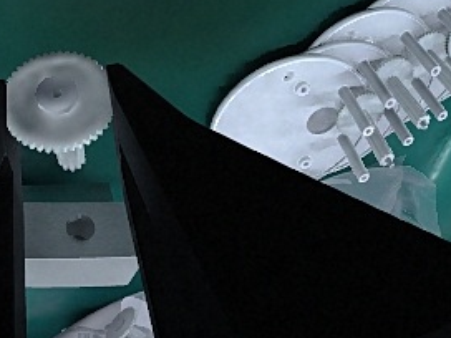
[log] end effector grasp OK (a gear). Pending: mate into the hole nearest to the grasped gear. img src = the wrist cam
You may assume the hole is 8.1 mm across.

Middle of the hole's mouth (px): (80, 227)
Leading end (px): (72, 159)
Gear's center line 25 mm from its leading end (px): (58, 100)
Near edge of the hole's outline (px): (77, 241)
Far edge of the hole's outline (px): (82, 214)
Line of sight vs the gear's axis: 26.0°
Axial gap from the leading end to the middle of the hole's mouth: 34.1 mm
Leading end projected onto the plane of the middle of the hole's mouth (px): (63, 217)
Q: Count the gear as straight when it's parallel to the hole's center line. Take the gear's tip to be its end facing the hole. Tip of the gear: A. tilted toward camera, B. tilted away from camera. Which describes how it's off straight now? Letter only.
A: B
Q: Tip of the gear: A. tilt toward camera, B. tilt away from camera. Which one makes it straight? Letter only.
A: A
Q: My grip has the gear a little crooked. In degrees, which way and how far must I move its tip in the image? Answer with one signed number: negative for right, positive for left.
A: 9.2°
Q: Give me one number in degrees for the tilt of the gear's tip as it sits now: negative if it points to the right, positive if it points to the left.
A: -9.2°
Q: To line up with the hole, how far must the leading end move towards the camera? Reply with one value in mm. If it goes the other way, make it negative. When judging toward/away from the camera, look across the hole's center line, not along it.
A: 2.1
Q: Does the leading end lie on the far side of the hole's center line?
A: Yes
